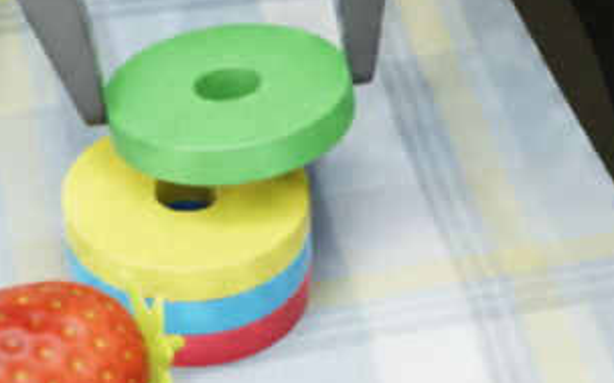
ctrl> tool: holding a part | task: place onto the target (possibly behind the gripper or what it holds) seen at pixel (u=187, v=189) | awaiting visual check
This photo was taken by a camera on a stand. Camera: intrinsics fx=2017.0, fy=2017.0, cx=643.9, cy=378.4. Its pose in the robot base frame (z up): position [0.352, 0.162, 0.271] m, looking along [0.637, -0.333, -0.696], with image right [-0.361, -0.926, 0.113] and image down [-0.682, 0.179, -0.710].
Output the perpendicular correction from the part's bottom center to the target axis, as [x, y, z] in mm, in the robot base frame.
[-5.1, 10.0, 0.0]
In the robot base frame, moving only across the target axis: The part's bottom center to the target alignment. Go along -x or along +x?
-x
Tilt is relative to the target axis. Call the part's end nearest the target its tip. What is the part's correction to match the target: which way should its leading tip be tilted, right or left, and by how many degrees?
Left, 6.9 degrees
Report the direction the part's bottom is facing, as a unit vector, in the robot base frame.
[-0.14, -0.09, -0.99]
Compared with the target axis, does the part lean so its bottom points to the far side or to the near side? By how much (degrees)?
Near side, 7.0°
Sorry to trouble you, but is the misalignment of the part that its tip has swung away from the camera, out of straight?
No
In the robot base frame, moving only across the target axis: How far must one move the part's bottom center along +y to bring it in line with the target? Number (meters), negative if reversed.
0.0100
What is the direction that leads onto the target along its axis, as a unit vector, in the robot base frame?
[0.00, 0.00, -1.00]
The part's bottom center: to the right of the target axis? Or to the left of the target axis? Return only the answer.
Right
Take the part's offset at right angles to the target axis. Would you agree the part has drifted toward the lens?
No
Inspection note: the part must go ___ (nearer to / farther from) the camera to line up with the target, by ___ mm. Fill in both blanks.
Nearer to, 6.9 mm
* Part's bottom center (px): [234, 120]
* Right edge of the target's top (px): [311, 185]
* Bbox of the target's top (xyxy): [61, 114, 310, 270]
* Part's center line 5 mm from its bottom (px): [229, 96]
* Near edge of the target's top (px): [189, 270]
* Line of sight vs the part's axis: 59.6°
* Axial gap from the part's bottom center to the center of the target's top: 0.0101 m
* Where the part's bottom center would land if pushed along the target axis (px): [235, 163]
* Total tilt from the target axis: 9.8°
